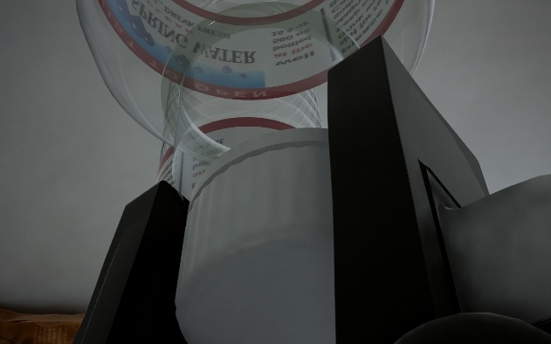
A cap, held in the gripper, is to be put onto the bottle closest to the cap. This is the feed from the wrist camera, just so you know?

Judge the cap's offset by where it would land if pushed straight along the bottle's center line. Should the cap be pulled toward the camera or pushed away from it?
pulled
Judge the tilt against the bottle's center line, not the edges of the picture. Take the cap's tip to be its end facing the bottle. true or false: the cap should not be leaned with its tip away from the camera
true
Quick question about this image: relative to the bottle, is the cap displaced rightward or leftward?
It's displaced rightward.
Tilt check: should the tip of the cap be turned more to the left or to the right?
left
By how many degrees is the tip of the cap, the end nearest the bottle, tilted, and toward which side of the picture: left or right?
4° to the right
